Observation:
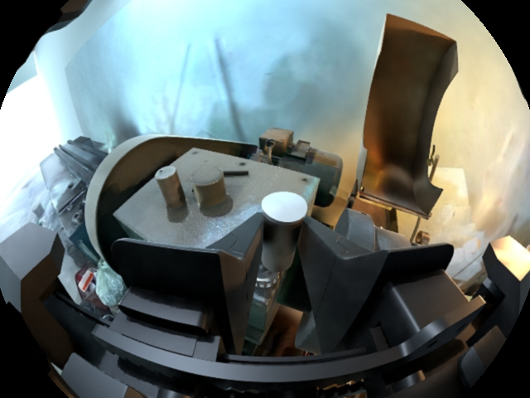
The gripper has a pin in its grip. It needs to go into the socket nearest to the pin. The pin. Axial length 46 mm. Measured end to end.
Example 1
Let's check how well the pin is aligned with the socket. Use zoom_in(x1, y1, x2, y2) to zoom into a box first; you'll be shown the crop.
zoom_in(210, 180, 330, 300)
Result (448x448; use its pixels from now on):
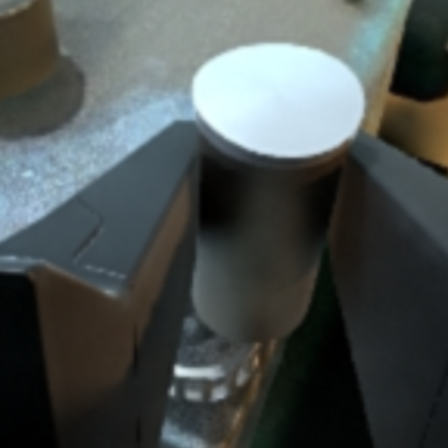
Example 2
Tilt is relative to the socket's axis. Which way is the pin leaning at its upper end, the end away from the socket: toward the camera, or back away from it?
Back away from it
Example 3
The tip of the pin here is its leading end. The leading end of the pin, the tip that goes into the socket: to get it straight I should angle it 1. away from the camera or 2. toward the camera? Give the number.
1
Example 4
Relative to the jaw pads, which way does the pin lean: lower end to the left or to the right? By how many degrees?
0°
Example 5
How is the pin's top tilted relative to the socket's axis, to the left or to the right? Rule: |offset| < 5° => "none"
none
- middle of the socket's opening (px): (196, 319)
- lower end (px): (250, 295)
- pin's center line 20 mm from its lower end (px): (261, 222)
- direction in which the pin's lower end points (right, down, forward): [-0.03, 0.78, 0.63]
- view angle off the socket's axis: 27°
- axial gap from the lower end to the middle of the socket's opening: 12.2 mm
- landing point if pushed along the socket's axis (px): (247, 327)
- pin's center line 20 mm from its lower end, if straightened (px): (258, 230)
